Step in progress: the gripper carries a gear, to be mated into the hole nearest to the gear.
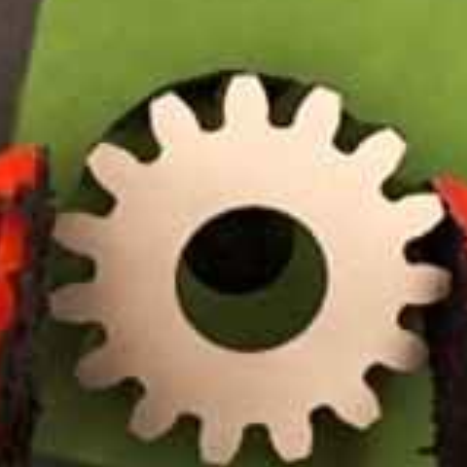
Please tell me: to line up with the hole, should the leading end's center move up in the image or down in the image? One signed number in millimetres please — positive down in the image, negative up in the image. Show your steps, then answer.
Leading end at [237, 239], hole at [235, 234]
Gap along the axis ≈ 2.4 mm
Pushed straight in, it lands at [236, 237]
Its miss has a component of 2.4 px down in the image
Scale that way ≈ 7.43 px/mm
Offset = 2.4 / 7.43 = 0.3 mm
So: -0.3
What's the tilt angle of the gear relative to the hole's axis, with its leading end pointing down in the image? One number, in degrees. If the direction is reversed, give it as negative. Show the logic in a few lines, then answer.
Leading end at [237, 239]
20 mm back along its center line: [248, 269]
If it were straight, that would be at [245, 259]
The difference has a component of 10.2 px down in the image
At about 9.08 px/mm, that's 10.2 / 9.08 = 1.1 mm
Its tail end leans asin(1.1 / 20) = 3° that way, so its leading end points up in the image
So: -3
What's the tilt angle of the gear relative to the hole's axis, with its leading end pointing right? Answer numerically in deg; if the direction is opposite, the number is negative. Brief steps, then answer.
Leading end at [237, 239]
20 mm back along its center line: [248, 269]
If it were straight, that would be at [245, 259]
The difference has a component of 2.7 px right
At about 9.34 px/mm, that's 2.7 / 9.34 = 0.3 mm
Its tail end leans asin(0.3 / 20) = 1° that way, so its leading end points left
So: -1
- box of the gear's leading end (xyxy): [75, 77, 397, 390]
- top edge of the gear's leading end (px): [237, 76]
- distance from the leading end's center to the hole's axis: 0.3 mm
